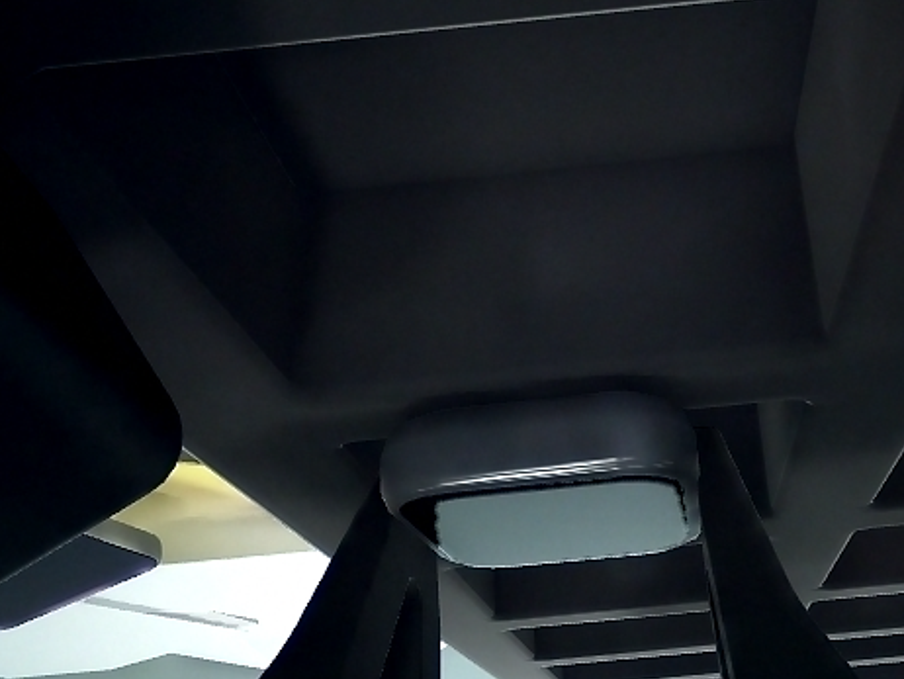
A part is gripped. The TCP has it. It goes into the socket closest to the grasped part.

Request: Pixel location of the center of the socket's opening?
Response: [588, 488]

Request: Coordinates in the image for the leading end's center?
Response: [551, 444]

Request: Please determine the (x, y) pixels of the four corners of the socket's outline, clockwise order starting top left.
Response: [330, 446], [813, 400], [774, 518], [428, 550]

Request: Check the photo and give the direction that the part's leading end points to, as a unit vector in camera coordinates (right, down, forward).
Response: [-0.07, -0.95, 0.31]

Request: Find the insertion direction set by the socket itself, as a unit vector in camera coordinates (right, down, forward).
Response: [-0.08, -0.94, 0.32]

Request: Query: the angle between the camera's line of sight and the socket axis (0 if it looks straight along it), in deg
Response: 74°

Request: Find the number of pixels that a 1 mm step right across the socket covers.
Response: 6.6

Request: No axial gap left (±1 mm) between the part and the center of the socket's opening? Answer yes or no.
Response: yes

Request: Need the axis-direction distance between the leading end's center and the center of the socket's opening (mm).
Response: 1 mm

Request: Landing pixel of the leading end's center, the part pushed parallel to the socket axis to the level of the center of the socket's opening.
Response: [551, 437]

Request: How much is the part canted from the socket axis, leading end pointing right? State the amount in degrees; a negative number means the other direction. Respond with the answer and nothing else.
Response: 0

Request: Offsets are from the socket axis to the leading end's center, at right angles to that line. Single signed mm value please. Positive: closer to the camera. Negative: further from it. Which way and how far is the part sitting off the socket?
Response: 25

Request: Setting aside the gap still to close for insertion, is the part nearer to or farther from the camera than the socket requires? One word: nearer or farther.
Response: nearer

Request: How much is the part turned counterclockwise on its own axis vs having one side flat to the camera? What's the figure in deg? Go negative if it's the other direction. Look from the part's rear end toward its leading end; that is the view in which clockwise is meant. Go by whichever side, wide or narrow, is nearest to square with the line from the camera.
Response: 7

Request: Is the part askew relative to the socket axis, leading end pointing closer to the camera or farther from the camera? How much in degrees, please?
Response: closer, 1°
